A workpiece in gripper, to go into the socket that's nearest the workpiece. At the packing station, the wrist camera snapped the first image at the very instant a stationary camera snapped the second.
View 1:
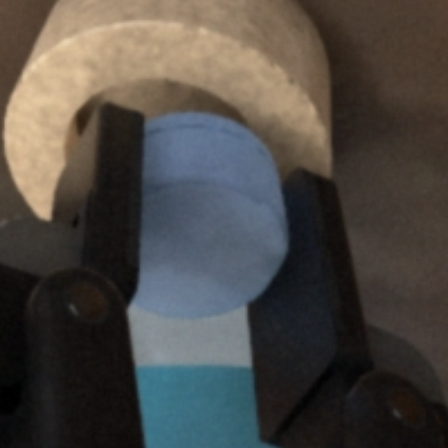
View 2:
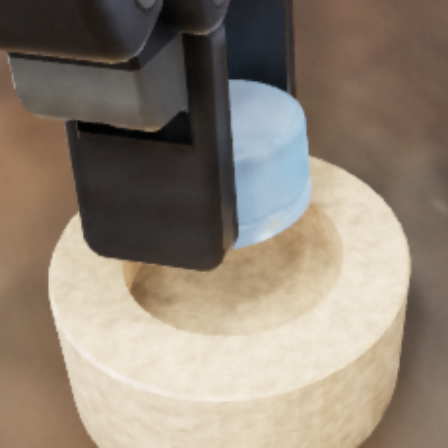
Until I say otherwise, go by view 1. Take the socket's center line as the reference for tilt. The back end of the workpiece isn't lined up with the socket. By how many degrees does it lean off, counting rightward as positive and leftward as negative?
+9°
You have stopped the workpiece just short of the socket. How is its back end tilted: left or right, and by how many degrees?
Right, 9°
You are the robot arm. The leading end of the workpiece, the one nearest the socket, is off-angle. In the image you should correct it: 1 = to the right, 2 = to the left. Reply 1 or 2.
1
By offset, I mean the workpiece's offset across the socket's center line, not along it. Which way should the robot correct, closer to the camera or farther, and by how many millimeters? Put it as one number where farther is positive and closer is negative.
+2.6 mm
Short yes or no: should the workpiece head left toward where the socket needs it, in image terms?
Yes
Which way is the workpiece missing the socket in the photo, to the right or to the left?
It's missing it to the right.
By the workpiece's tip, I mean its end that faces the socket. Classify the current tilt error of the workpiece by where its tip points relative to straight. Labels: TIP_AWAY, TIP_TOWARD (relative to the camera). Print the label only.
TIP_AWAY
